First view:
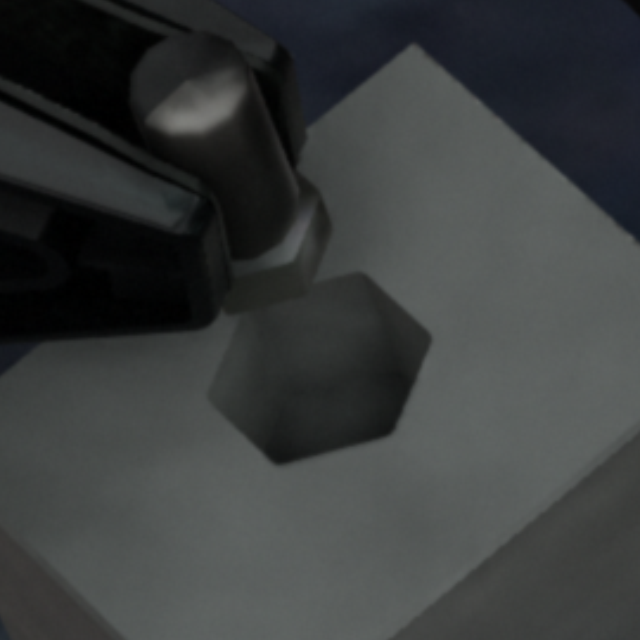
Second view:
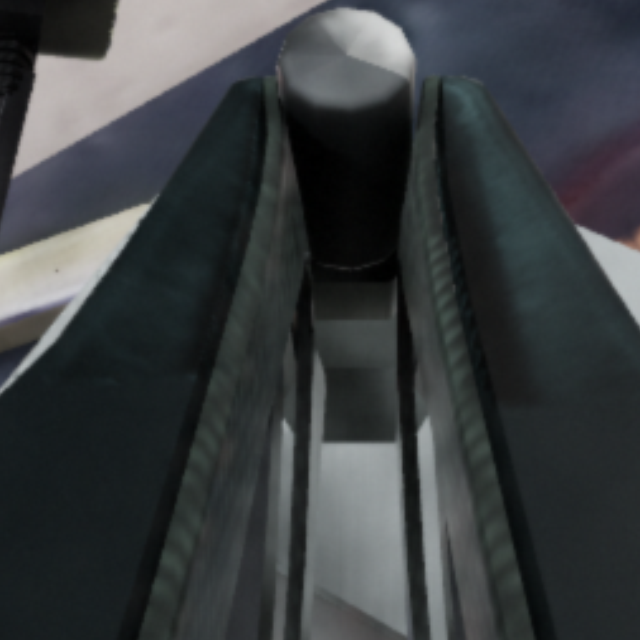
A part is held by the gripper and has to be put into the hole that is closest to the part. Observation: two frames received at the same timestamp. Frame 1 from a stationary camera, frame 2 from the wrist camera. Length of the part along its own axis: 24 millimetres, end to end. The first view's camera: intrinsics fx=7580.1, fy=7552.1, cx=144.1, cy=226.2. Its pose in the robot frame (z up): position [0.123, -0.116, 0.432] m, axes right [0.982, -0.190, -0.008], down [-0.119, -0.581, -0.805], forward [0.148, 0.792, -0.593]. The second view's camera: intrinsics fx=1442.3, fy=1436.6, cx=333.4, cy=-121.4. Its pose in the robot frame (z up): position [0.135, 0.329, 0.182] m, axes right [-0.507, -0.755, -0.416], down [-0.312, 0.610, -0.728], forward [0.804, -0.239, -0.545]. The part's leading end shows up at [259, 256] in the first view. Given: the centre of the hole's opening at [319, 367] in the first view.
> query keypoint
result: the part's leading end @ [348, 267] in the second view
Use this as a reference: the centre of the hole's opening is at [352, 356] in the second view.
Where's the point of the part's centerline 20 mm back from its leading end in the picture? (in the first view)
[196, 110]

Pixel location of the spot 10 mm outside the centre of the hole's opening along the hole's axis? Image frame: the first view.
[292, 296]

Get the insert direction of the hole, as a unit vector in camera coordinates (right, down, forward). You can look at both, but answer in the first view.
[0.22, 0.54, 0.81]

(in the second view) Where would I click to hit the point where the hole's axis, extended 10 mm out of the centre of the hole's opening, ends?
[350, 287]

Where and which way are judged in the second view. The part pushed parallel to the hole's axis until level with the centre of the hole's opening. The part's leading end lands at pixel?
[351, 373]

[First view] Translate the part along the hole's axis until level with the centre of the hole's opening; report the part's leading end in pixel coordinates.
[301, 362]

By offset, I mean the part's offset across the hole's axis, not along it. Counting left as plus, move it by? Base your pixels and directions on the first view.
-1 mm

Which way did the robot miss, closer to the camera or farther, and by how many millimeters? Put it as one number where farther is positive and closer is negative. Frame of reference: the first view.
+1 mm

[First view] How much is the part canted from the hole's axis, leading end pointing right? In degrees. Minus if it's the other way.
1.2

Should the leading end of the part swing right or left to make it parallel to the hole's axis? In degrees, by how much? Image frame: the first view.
left, 1.2°
